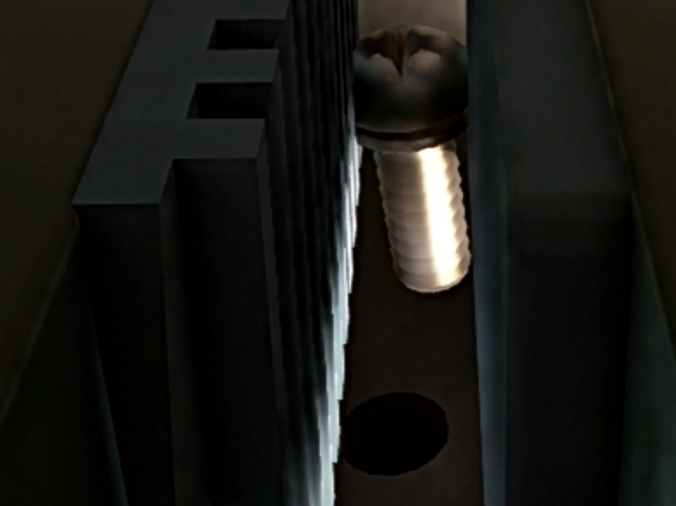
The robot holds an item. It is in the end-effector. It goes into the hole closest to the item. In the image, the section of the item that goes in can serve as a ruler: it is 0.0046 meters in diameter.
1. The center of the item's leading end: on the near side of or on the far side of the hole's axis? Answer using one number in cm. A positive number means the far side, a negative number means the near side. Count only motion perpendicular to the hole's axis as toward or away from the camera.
+0.02
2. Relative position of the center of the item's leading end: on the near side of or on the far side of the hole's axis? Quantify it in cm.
0.02 cm to the far side
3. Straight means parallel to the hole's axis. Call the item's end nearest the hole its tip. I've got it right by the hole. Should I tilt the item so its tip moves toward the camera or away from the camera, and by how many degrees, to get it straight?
Tip toward the camera, 4.1°
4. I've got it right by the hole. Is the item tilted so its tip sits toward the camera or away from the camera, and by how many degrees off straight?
Tip away from the camera, 4.1°
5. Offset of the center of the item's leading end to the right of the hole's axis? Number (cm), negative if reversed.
+0.40
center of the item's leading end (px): (432, 267)
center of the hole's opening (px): (393, 432)
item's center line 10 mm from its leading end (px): (413, 138)
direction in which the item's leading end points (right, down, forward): [0.08, 0.80, 0.60]
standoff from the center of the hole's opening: 1.28 cm
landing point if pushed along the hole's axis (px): (453, 419)
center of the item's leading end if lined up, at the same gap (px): (367, 280)
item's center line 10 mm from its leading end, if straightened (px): (414, 130)
